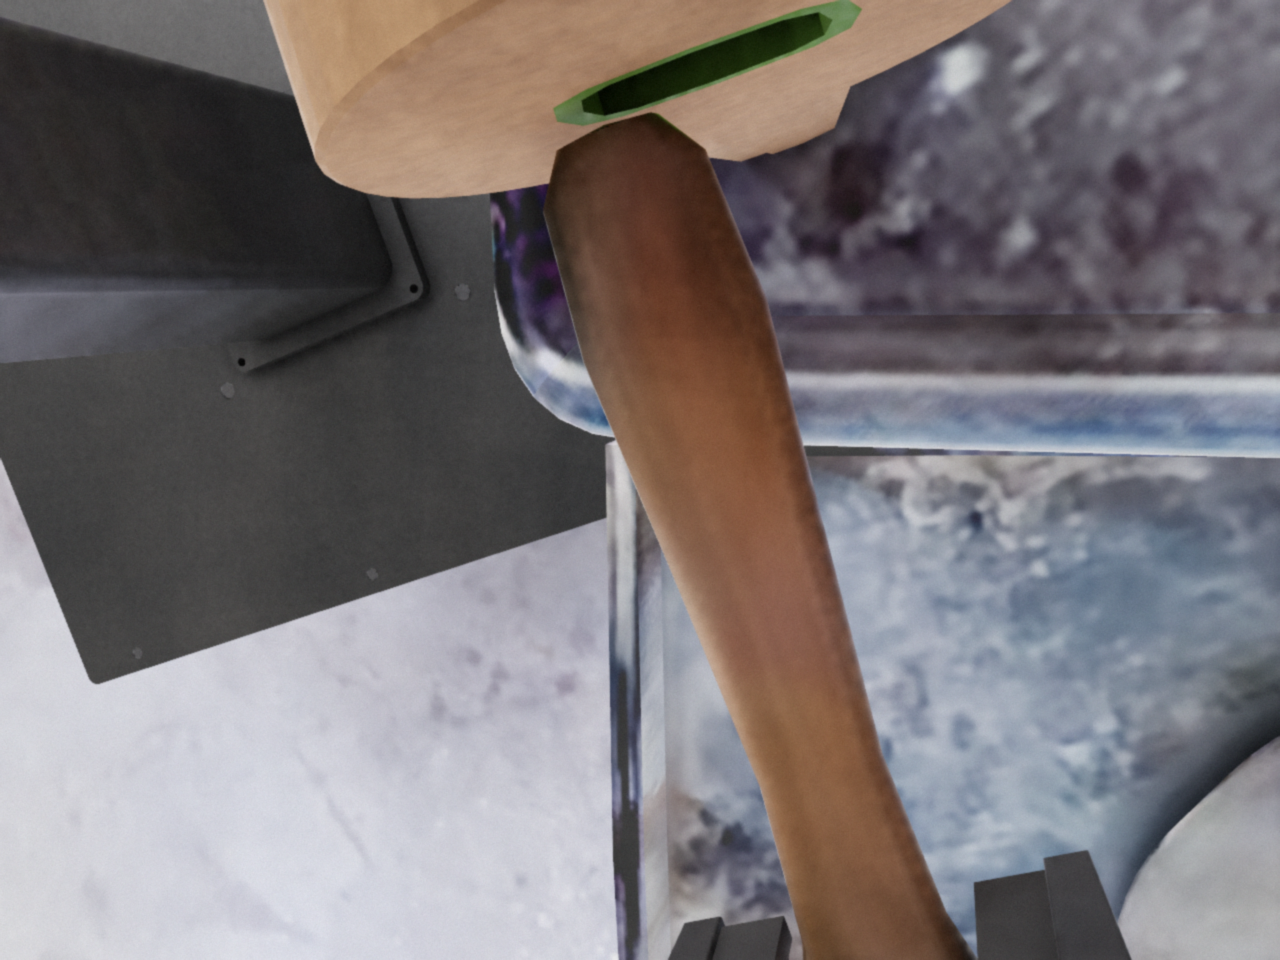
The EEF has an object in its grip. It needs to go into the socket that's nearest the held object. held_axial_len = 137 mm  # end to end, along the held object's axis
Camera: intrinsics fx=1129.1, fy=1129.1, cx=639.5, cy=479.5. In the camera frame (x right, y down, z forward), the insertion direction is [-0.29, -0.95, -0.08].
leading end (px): (603, 124)
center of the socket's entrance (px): (704, 67)
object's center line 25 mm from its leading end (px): (683, 361)
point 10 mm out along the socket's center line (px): (734, 165)
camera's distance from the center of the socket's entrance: 11.9 cm
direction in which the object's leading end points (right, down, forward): [-0.32, -0.95, -0.05]
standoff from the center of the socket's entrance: 2 mm
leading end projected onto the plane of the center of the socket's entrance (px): (597, 104)
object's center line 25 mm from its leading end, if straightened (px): (676, 364)

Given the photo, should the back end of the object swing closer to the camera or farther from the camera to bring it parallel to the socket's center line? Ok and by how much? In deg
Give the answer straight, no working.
1 degree farther

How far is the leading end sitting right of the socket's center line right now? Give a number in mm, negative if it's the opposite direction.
-11

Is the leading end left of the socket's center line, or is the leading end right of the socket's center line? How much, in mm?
11 mm left

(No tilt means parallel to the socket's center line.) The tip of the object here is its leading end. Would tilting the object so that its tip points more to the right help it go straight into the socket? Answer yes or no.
yes

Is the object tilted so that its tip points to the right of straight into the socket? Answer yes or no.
no
